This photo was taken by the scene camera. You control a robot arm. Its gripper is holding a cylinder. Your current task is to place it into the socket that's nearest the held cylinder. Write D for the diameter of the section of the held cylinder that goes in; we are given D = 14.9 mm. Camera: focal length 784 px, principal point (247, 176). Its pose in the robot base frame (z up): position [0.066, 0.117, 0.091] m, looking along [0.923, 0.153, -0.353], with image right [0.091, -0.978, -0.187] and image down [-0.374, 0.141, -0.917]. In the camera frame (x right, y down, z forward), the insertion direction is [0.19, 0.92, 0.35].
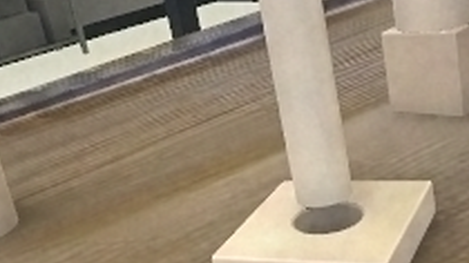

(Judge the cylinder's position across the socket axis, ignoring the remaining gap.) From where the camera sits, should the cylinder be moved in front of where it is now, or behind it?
in front
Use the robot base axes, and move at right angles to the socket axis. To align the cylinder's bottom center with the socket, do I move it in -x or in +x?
-x
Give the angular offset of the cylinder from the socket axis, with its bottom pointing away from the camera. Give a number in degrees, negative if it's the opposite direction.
-1
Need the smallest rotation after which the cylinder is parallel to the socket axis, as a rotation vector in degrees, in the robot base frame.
[1, -1, 0]
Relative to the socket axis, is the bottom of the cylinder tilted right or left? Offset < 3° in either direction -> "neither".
neither
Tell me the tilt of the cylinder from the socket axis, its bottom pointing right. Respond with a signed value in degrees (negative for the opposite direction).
0
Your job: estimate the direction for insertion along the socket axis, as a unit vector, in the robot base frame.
[0.00, 0.00, -1.00]
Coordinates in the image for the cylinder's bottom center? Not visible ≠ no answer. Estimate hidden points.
(324, 195)
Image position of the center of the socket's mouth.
(327, 217)
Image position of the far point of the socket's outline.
(325, 203)
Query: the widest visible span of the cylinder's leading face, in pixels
57 px
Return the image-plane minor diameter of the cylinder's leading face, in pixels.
21 px
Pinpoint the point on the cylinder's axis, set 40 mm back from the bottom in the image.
(297, 46)
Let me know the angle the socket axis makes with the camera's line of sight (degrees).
65°
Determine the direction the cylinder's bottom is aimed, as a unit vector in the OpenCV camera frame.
[0.20, 0.92, 0.34]
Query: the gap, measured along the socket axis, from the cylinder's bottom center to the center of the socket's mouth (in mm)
1.0 mm
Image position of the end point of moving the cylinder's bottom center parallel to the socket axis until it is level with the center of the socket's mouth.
(325, 199)
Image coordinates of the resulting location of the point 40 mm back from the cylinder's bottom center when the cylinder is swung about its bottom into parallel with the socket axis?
(299, 46)
